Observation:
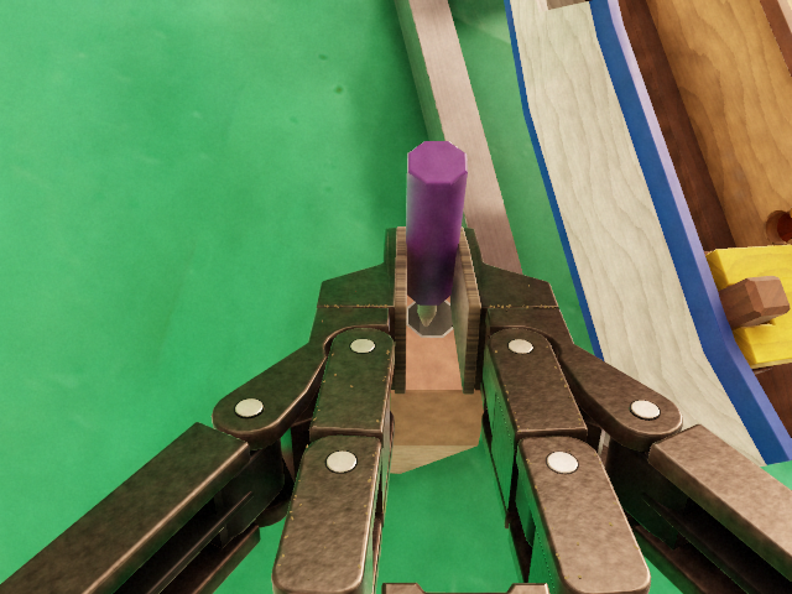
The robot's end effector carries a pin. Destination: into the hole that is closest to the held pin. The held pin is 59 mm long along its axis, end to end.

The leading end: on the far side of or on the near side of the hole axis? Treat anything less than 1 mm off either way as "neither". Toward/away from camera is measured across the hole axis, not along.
near side
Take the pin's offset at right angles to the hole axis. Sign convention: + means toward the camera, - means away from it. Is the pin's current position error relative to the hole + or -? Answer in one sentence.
The error is +.
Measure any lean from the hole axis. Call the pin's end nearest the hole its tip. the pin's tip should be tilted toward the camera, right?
yes
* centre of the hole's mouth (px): [431, 316]
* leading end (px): [426, 323]
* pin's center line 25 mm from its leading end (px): [430, 266]
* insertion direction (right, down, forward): [-0.01, 0.61, 0.79]
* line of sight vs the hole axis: 36 deg
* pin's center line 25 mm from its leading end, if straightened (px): [430, 258]
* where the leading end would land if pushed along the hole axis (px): [424, 349]
